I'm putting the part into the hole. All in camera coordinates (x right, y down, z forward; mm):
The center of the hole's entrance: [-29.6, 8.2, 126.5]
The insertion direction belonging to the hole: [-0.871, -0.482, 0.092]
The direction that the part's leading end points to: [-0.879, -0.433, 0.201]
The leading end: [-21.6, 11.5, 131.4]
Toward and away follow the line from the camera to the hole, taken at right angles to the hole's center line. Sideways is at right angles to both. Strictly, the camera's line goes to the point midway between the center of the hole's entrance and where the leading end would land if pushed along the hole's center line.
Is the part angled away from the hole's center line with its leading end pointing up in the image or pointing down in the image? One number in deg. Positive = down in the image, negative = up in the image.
+2

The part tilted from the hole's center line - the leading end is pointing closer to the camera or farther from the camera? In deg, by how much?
farther, 7°

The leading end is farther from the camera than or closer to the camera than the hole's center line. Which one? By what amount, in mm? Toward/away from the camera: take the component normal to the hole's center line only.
farther, 5.4 mm

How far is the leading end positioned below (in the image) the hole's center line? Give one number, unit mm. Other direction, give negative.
-1.8
